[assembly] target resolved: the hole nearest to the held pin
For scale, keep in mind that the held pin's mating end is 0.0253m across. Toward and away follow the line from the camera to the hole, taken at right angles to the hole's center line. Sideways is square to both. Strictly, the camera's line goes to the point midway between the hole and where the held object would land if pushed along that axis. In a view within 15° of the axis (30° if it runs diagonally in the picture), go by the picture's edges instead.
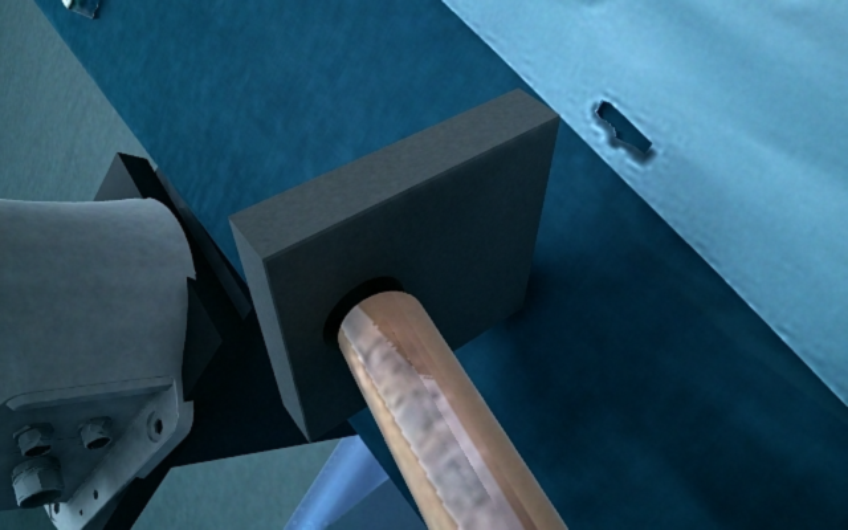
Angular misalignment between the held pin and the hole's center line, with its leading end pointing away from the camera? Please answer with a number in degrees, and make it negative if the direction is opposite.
+9
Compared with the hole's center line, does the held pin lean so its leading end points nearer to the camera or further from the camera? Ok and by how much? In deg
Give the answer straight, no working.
9 degrees further
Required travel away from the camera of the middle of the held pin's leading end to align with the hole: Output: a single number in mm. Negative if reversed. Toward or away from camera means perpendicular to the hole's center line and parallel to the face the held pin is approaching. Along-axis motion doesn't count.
-2
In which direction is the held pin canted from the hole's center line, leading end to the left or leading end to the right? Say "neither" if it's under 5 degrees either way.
Right
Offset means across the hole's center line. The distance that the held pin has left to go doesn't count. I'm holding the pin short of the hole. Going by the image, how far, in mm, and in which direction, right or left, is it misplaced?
2 mm, right
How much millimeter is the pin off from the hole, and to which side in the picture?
2 mm to the right
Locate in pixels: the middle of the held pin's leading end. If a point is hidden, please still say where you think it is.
[378, 321]
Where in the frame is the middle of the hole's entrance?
[364, 314]
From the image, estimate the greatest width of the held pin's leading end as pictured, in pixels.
88
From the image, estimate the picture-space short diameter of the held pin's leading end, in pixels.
56
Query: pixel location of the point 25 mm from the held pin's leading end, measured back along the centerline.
[415, 387]
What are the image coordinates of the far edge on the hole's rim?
[381, 333]
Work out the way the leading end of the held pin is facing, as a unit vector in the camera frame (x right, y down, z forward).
[-0.43, -0.61, 0.67]
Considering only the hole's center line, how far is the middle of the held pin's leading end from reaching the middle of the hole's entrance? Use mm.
3 mm
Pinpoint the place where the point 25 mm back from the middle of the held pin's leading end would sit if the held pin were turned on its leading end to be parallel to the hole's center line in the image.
[432, 383]
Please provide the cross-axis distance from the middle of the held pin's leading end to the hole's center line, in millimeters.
2
